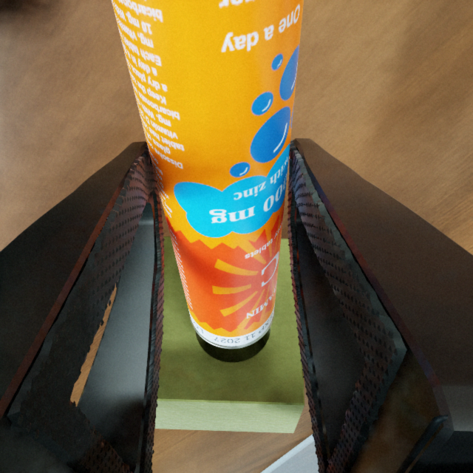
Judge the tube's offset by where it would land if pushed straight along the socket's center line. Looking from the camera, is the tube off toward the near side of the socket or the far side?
Near side

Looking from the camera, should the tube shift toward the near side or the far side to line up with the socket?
Far side
